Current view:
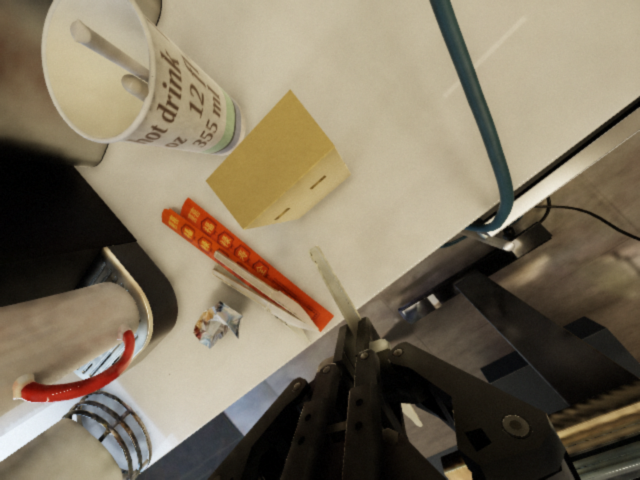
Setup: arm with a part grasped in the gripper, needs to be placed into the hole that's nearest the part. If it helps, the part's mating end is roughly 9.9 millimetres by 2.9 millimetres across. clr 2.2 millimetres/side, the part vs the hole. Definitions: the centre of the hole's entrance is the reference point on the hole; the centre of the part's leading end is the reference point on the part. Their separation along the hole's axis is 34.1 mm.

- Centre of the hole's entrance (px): (282, 213)
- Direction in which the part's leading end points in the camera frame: [-0.50, -0.87, 0.01]
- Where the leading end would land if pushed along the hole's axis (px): (283, 211)
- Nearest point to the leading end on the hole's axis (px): (310, 249)

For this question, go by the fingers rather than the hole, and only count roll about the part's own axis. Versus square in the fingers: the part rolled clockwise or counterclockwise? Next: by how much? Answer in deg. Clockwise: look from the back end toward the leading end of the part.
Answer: Unclear from this view: probably between 4° clockwise and 31° counterclockwise. I'd look again from closer, or from another side.

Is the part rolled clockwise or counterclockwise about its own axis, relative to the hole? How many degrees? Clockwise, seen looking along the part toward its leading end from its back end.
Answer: Can't tell exactly from this view: somewhere between 24° clockwise and 11° counterclockwise. A closer look or another angle would help.

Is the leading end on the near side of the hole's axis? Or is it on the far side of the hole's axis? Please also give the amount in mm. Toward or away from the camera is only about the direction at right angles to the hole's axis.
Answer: Hard to tell from this view: probably between 16 mm to the near side and 0 mm. A closer look or another angle would help.

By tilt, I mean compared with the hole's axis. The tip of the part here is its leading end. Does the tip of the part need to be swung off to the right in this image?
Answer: No.
